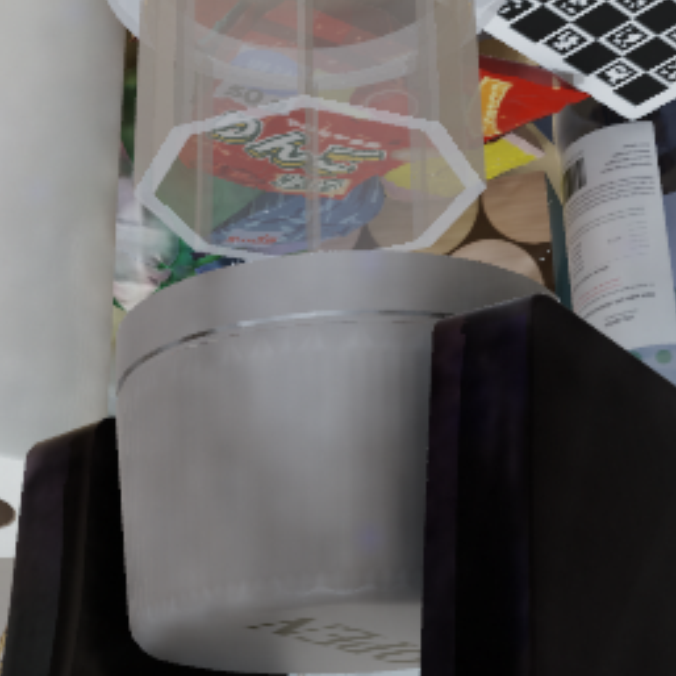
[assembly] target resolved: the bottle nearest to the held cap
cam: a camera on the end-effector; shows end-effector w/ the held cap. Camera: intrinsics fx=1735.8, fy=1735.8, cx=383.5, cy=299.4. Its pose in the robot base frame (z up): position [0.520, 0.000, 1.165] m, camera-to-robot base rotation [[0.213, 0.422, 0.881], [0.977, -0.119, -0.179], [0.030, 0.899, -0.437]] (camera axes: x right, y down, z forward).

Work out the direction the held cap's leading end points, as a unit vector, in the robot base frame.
[-0.10, 0.00, -0.99]
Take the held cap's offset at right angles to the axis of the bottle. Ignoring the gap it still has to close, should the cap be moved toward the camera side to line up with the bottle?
No
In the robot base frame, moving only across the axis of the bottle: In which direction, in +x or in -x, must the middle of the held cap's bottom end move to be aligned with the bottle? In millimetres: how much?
+x, 2 mm
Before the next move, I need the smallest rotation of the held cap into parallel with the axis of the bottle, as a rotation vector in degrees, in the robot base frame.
[0, -6, 0]
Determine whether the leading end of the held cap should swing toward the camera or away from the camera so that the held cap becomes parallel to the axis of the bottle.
away
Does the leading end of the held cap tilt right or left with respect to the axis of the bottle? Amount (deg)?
left, 1 deg
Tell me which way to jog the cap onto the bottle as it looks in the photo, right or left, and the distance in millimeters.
Left, 2 millimeters
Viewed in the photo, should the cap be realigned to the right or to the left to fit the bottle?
Left
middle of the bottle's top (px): x=310, y=190
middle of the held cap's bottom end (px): x=342, y=334
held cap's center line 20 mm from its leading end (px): x=355, y=624
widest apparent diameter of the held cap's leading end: 450 px
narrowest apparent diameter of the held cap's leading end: 148 px
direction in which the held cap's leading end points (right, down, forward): [-0.05, -0.94, 0.34]
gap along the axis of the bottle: 13 mm
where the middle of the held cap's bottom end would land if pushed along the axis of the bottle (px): x=339, y=174
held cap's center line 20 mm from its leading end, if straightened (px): x=348, y=617
